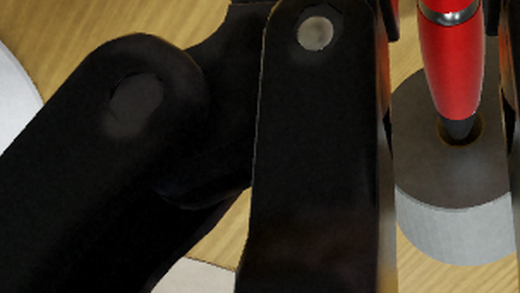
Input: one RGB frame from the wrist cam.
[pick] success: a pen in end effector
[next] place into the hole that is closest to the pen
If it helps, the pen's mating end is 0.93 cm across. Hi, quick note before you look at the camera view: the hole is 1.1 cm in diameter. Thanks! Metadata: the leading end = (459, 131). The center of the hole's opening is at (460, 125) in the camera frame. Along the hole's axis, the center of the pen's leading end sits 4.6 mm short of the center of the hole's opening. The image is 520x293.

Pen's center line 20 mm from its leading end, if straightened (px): (449, 75)
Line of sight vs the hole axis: 35°
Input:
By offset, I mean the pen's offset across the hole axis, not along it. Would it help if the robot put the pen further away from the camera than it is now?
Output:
Yes
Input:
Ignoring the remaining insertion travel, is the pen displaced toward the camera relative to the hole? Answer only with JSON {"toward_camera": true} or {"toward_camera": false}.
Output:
{"toward_camera": true}
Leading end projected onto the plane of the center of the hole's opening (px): (461, 143)
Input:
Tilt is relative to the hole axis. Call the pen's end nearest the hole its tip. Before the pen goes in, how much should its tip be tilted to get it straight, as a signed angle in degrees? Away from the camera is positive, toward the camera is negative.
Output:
-8°
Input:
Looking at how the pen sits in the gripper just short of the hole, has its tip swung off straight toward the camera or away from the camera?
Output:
Its tip has swung 8° away from the camera.
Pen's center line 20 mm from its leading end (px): (455, 85)
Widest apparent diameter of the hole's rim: 45 px
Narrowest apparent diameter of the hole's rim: 39 px
